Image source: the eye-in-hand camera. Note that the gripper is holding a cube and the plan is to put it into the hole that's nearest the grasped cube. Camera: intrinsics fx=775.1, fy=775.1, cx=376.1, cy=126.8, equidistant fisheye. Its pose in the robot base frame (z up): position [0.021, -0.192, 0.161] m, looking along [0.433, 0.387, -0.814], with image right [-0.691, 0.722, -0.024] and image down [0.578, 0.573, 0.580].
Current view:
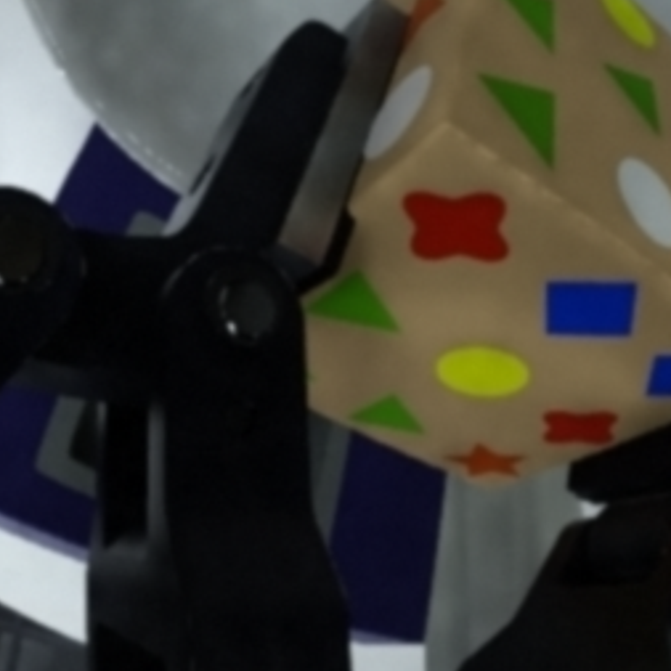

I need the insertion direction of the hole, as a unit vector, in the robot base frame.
[0.96, 0.16, -0.22]
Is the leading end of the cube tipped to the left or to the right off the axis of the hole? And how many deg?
left, 1.3 degrees
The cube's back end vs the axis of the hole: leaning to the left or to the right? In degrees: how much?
right, 1.3 degrees
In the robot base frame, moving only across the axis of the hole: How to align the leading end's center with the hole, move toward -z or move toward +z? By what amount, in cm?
0.0 cm
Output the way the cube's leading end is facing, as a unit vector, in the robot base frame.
[0.97, 0.15, -0.17]
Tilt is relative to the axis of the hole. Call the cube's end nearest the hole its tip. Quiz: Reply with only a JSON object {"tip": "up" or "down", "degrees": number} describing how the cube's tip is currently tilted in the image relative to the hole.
{"tip": "down", "degrees": 3.1}
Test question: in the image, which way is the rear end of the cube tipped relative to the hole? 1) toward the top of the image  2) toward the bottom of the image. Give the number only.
1
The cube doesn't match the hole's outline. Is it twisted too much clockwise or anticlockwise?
clockwise
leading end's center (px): (383, 287)
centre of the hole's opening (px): (222, 390)
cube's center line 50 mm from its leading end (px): (610, 113)
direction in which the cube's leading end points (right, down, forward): [-0.56, 0.55, 0.62]
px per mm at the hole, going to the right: 4.1
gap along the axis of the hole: 6.6 cm
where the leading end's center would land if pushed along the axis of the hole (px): (225, 391)
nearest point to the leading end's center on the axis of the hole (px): (380, 285)
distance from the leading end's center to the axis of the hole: 0.1 cm
